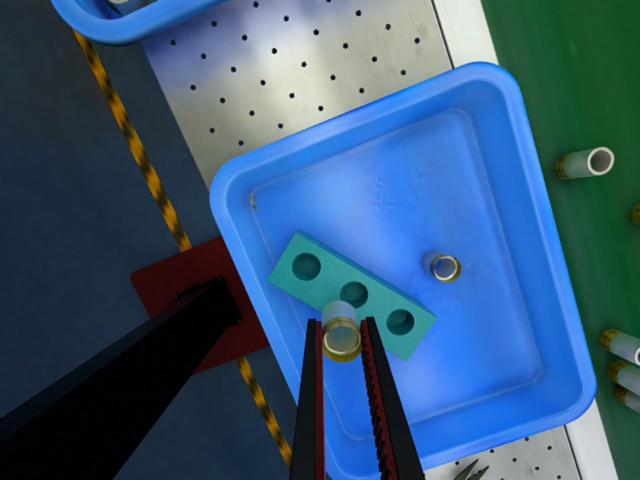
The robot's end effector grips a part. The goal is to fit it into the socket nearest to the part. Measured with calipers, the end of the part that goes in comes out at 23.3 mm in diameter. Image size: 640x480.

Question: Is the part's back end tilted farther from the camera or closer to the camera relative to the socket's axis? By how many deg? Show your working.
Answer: If it were straight, the part would be seen about 25° from end-on
It's seen about 31° from end-on
Its back end leans 31 - 25 = 6° farther from the camera, so its leading end points closer to the camera
So: farther, 6 degrees
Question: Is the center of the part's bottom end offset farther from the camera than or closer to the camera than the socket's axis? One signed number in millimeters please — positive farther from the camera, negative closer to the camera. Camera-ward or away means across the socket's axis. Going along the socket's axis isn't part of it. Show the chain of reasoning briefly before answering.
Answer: Leading end at (338, 315), socket at (354, 295)
Gap along the axis ≈ 42.7 mm
Pushed straight in, it lands at (335, 293)
Its miss has a component of 6.1 px closer to the camera
Scale that way ≈ 1.14 px/mm
Offset = 6.1 / 1.14 = 5.4 mm
So: -5.4
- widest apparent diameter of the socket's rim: 29 px
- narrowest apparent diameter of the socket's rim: 27 px
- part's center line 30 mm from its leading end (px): (342, 344)
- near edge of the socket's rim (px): (350, 281)
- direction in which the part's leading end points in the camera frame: [0.01, -0.24, 0.97]
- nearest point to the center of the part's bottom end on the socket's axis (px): (362, 317)
